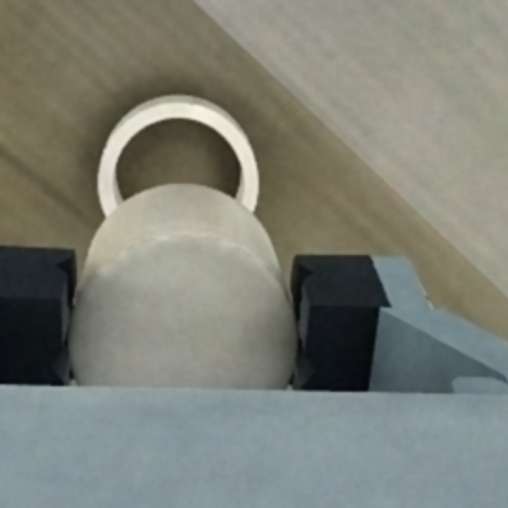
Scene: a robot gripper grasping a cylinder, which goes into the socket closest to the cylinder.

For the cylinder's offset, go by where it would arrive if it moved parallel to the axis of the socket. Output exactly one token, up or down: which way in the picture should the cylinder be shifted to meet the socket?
down
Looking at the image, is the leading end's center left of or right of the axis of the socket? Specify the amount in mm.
1.4 mm right
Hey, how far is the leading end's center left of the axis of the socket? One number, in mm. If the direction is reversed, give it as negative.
-1.4
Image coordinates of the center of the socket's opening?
(178, 184)
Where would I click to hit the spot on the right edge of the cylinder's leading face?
(276, 273)
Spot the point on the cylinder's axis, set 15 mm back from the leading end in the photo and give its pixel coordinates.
(182, 309)
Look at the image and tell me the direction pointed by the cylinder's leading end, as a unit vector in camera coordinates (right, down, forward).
[-0.06, -0.33, 0.94]
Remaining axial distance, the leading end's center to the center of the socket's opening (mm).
Unclear when looking along the axis: roughly 92 to 117 mm. A look from the side would help.
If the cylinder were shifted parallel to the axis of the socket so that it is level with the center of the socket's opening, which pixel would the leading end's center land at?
(183, 154)
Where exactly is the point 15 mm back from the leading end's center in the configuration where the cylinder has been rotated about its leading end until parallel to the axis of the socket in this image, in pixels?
(181, 309)
